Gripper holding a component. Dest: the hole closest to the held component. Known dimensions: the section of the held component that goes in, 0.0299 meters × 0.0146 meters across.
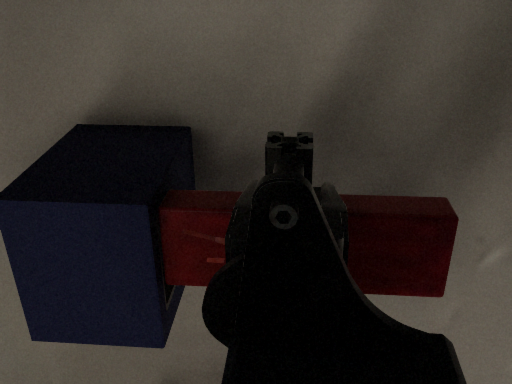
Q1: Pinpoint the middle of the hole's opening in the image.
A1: [168, 251]
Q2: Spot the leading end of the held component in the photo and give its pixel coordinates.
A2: [165, 236]
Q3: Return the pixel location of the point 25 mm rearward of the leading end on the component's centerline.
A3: [239, 240]
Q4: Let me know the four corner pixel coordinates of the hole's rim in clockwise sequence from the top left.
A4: [170, 198], [177, 274], [166, 305], [157, 224]
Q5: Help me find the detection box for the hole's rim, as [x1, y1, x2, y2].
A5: [157, 198, 177, 305]
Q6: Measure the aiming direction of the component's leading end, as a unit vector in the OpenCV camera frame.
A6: [-1.00, -0.05, 0.08]
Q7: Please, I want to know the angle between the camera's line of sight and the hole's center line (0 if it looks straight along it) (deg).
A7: 76.0°
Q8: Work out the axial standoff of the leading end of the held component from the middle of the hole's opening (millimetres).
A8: 0.7 mm
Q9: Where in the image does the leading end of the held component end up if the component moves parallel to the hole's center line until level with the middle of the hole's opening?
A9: [163, 236]
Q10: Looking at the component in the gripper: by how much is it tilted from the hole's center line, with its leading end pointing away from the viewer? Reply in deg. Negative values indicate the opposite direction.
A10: -0.4
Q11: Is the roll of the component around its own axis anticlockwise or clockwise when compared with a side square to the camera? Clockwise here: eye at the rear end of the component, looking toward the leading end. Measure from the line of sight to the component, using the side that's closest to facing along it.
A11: Anticlockwise
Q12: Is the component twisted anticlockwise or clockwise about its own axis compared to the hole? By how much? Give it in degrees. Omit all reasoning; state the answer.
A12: Clockwise, 2.6°
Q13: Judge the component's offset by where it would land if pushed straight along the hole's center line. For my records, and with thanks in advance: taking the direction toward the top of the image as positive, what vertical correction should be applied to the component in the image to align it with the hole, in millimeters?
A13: -5.1 mm
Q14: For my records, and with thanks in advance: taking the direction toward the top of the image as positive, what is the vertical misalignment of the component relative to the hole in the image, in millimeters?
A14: +5.1 mm
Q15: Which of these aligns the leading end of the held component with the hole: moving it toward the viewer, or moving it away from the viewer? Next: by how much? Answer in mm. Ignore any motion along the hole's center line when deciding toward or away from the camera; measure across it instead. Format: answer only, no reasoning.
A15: Away, 7.7 mm
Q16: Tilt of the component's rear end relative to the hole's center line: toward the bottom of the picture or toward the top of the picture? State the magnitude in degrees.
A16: Down, 0.8°
